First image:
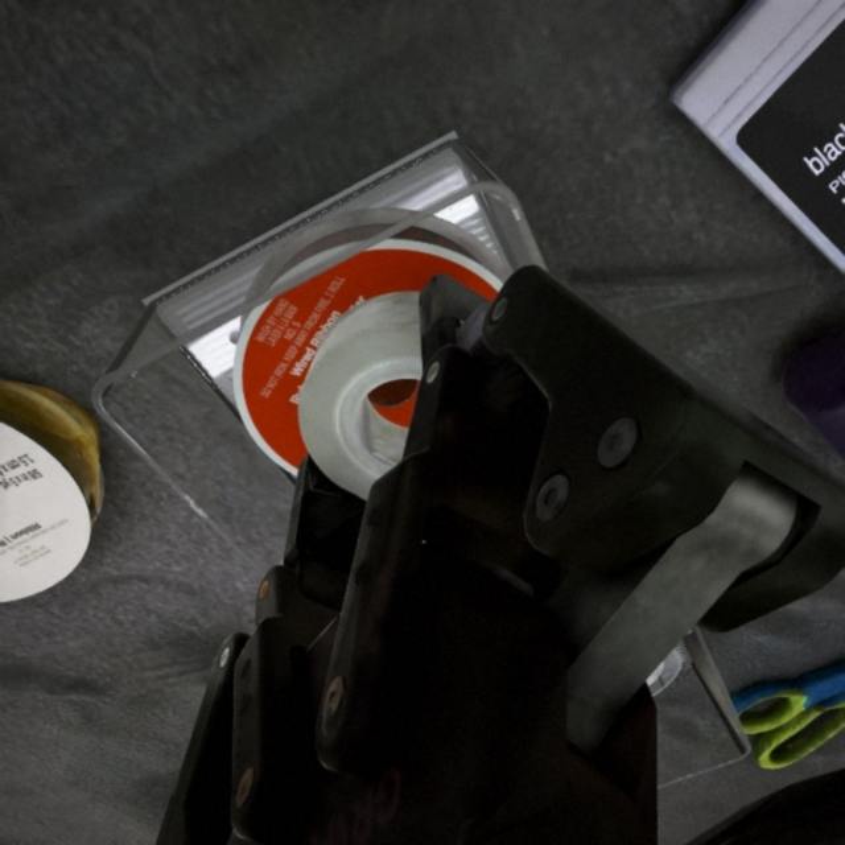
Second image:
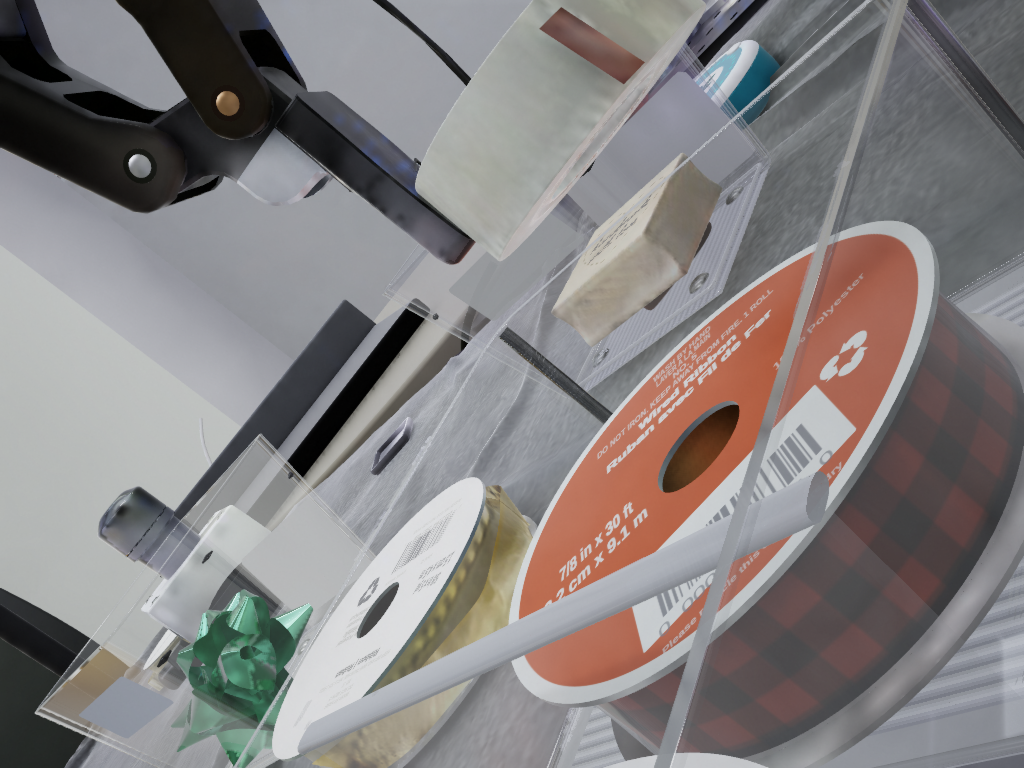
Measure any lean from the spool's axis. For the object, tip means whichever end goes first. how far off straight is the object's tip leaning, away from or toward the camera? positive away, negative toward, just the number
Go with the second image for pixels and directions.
-10°

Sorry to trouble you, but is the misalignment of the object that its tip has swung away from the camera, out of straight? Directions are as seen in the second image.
No

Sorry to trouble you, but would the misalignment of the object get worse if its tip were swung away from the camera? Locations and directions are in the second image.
No

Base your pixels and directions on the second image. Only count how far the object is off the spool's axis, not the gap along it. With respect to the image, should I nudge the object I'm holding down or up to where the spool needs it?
down

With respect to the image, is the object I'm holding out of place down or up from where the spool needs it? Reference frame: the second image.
up

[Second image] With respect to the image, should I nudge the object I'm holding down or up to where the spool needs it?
down
